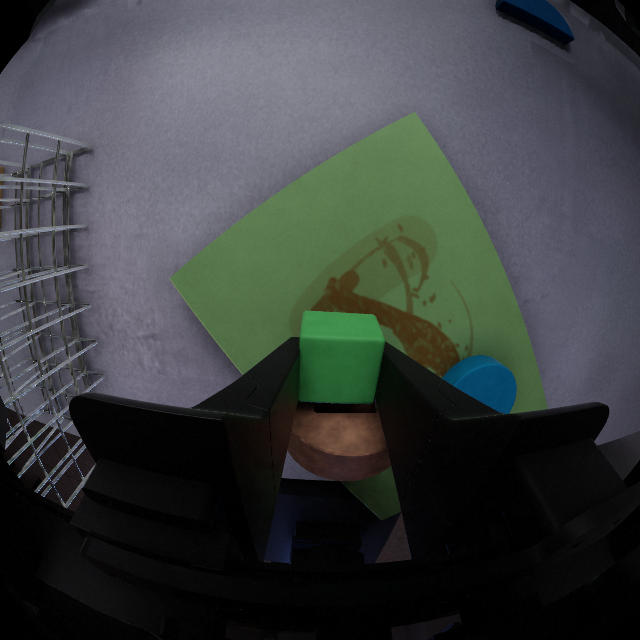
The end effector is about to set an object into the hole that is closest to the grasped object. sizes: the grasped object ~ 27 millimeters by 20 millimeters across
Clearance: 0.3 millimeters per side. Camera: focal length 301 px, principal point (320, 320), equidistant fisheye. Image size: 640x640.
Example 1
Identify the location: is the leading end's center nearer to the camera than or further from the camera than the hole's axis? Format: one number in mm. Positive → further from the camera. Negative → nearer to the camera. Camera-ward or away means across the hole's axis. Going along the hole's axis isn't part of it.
-3.5

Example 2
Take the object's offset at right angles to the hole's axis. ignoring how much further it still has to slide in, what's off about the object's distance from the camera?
it's too close

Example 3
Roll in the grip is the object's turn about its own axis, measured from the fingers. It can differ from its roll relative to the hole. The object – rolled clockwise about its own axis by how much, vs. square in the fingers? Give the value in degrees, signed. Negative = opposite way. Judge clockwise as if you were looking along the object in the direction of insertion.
0.6

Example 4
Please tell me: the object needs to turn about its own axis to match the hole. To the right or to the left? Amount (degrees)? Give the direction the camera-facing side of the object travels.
0.0 degrees

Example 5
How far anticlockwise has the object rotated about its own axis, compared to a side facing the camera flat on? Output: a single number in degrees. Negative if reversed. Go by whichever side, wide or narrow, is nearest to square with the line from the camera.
6.0

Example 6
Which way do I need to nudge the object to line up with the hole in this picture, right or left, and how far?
Right, 5.7 mm

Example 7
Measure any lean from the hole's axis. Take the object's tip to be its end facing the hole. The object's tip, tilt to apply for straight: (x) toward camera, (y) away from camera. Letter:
y

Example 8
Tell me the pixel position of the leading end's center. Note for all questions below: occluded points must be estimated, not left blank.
(334, 387)

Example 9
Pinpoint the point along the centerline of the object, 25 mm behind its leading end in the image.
(341, 328)

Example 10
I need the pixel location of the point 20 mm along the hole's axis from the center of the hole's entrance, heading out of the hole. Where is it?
(353, 355)

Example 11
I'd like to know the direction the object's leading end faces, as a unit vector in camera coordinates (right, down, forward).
[-0.06, 0.91, 0.42]

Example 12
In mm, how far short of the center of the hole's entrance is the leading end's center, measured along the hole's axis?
6.2 mm

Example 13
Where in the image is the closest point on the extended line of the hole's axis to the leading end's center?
(350, 382)

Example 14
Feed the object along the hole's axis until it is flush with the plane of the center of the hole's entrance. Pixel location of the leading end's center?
(334, 398)
